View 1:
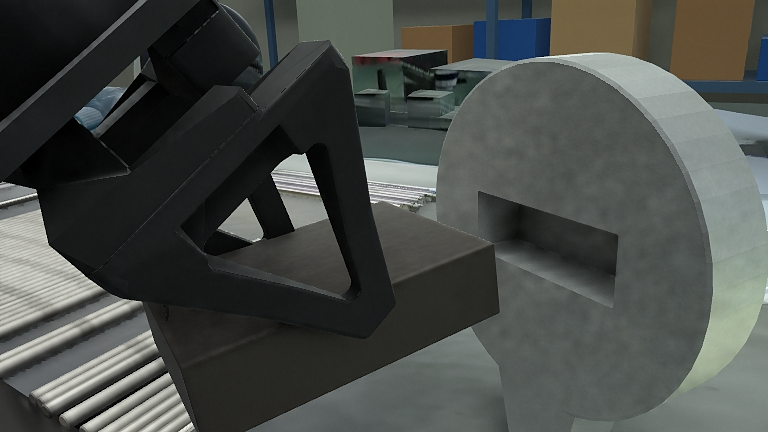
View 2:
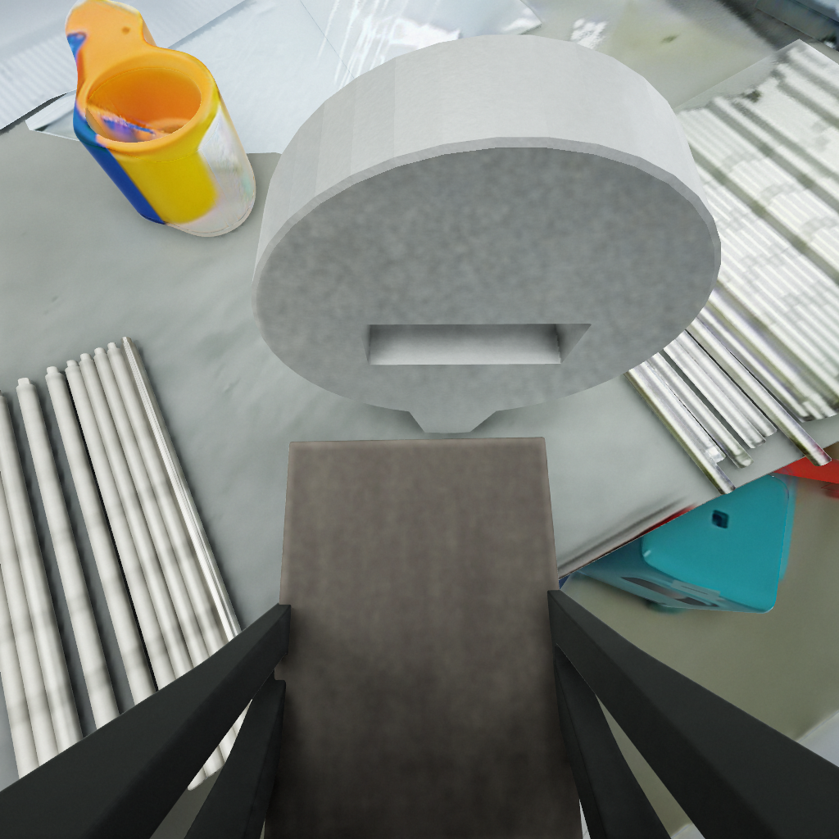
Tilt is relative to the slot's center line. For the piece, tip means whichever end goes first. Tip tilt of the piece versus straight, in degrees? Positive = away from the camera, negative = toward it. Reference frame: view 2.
-6°
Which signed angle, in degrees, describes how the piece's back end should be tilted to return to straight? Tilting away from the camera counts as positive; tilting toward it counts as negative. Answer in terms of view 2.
-6°
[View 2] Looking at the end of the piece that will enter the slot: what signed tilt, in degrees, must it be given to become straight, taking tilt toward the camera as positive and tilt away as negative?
-6°
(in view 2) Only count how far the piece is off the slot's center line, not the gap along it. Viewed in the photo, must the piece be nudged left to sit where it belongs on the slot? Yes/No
No
